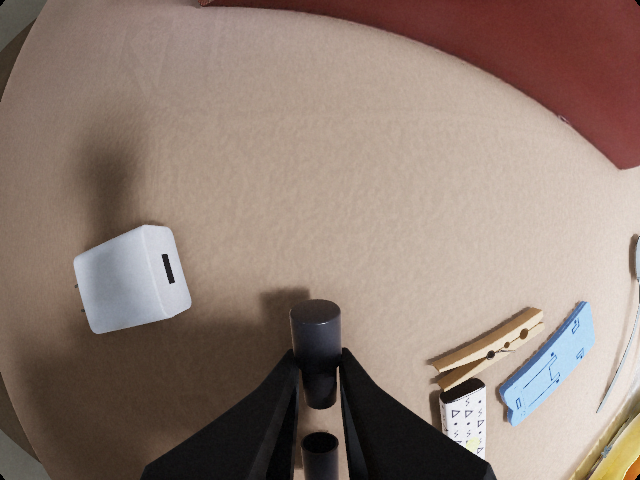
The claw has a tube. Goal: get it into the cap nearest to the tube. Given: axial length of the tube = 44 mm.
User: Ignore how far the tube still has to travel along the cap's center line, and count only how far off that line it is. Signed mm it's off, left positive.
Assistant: -1.5 mm

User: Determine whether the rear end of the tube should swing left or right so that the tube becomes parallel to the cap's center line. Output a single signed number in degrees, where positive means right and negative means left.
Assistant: 1

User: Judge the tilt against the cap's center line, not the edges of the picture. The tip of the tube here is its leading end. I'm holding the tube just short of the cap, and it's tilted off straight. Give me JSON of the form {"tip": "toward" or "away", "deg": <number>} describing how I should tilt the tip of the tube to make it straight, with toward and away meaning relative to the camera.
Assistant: {"tip": "toward", "deg": 14}

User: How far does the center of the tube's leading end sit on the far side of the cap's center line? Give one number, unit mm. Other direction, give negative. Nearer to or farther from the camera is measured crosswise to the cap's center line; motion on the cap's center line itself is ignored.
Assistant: -1.2
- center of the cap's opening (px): [319, 442]
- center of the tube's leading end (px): [320, 397]
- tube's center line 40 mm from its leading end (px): [315, 319]
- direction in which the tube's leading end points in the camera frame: [0.04, 0.97, 0.24]
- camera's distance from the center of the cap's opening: 13.8 cm
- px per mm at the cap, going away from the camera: 1.3
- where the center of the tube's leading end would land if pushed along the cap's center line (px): [323, 444]
